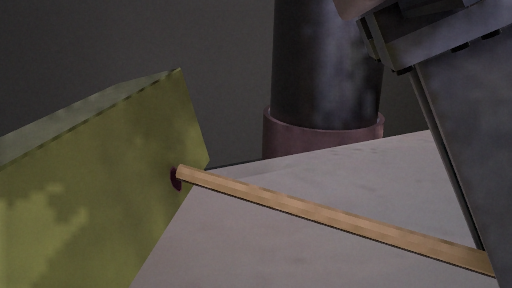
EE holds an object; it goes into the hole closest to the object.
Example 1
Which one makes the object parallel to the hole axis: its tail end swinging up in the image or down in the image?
up

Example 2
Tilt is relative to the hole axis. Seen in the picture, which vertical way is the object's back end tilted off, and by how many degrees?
Down, 28°

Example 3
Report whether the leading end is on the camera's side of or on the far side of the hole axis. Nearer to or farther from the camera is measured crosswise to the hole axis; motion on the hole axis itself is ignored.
camera's side

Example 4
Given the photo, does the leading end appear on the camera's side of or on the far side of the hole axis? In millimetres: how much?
camera's side, 2.9 mm

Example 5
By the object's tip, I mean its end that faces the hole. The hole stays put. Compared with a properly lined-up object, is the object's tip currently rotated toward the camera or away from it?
The tip is rotated 8° toward the camera.

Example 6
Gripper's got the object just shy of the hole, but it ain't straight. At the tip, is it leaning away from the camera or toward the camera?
Toward

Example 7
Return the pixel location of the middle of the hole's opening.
(175, 180)

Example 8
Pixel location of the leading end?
(177, 172)

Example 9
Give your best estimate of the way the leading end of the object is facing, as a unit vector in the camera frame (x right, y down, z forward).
[-0.96, -0.28, 0.09]

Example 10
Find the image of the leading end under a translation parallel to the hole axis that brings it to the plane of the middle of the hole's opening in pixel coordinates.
(170, 173)
